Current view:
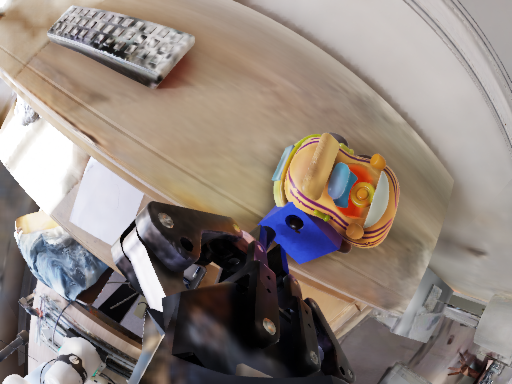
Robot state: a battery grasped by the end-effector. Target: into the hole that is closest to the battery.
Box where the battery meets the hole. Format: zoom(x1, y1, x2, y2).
zoom(220, 160, 330, 270)
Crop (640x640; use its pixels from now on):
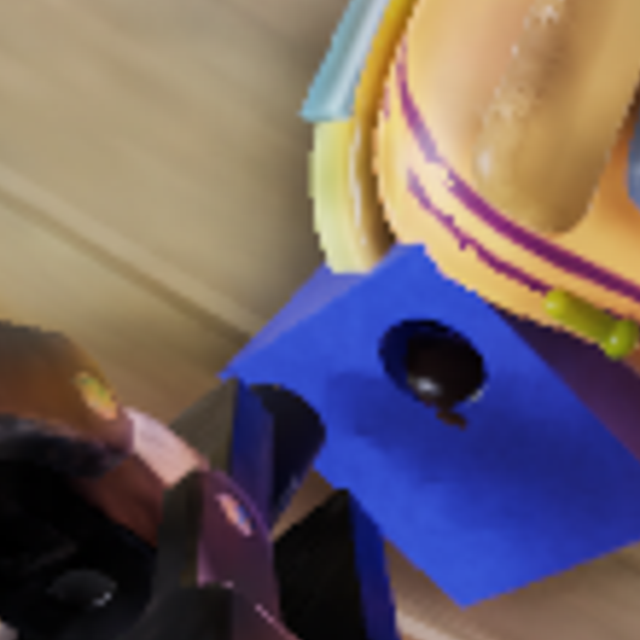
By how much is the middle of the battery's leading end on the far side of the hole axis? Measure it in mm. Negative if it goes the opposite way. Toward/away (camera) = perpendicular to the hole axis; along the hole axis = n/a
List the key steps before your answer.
Leading end at [281, 420], hole at [432, 364]
Gap along the axis ≈ 11.8 mm
Pushed straight in, it lands at [315, 367]
Its miss has a component of 61.9 px away from the camera
Scale that way ≈ 4.81 px/mm
Offset = 61.9 / 4.81 = 12.9 mm
Answer: 12.9
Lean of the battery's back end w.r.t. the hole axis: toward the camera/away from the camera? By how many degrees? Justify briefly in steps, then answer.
If it were straight, the battery would be seen about 51° from end-on
It's seen about 51° from end-on
Its back end leans 51 - 51 = 0°
Answer: 0°
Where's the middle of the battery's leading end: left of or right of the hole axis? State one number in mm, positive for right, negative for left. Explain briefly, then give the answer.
Leading end at [281, 420], hole at [432, 364]
Gap along the axis ≈ 11.8 mm
Pushed straight in, it lands at [315, 367]
Its miss has a component of 98.9 px left
Scale that way ≈ 7.01 px/mm
Offset = 98.9 / 7.01 = 14.1 mm
Answer: -14.1
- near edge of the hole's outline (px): [455, 328]
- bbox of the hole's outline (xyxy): [378, 318, 487, 407]
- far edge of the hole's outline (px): [411, 397]
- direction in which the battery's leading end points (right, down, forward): [0.46, -0.53, 0.71]
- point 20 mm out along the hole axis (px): [378, 462]
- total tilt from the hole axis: 0°
